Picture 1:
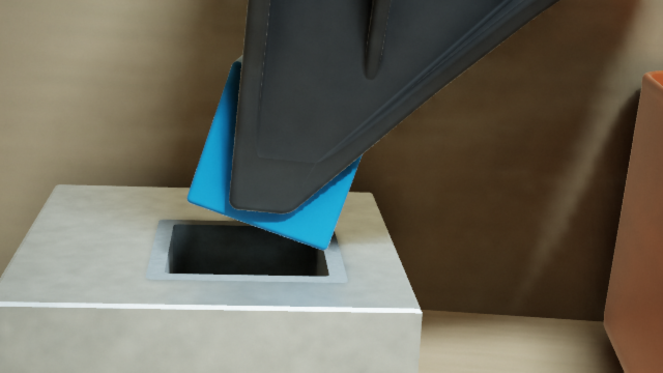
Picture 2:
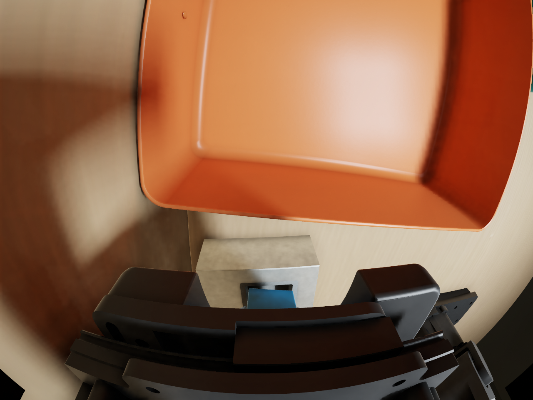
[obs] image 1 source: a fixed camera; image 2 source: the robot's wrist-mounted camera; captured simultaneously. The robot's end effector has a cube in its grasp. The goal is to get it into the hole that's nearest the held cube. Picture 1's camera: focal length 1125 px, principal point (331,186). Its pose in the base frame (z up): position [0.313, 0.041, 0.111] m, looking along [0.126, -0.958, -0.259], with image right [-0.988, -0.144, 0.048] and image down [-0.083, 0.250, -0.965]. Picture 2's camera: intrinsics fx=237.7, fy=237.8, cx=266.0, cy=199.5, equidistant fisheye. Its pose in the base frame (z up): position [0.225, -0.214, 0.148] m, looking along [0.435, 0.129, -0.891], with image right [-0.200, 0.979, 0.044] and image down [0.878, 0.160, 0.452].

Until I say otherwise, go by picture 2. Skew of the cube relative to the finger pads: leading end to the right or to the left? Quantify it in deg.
Unclear from this view: somewhere between 8° left and 58° right. A closer look or another angle would help.
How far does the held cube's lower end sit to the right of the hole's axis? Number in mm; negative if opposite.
-0.6
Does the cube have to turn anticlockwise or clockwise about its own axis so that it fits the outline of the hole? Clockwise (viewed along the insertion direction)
anticlockwise
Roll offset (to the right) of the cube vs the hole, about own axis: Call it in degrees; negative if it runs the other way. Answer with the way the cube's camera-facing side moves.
7
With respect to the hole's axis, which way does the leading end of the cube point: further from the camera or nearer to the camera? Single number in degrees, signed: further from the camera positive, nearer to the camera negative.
17
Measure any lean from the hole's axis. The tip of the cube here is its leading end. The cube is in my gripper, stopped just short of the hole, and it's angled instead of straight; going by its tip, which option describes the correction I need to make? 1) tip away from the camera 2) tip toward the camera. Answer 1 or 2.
2
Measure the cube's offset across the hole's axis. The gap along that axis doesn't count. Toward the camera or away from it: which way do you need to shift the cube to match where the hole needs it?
Away
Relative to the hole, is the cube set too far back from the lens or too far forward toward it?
Too far forward toward the lens, 3.0 mm.
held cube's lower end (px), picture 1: (262,210)
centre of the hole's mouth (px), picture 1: (247,248)
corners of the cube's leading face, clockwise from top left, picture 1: (206,172), (331,217), (326,252), (184,202)
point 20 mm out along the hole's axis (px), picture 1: (249,156)
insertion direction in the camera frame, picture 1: [-0.05, 0.96, 0.26]
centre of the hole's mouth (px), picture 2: (269,300)
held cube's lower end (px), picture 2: (268,306)
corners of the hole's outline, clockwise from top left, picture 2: (245,286), (292,284), (290,311), (248,313)
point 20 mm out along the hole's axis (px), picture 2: (270,322)
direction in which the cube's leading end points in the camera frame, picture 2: [-0.02, -0.17, 0.99]
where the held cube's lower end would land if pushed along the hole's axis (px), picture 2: (268,297)
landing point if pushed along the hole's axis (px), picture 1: (261,248)
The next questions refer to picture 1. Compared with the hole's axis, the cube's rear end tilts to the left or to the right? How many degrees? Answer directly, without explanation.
right, 17°
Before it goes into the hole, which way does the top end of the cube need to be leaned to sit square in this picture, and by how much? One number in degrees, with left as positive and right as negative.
17°
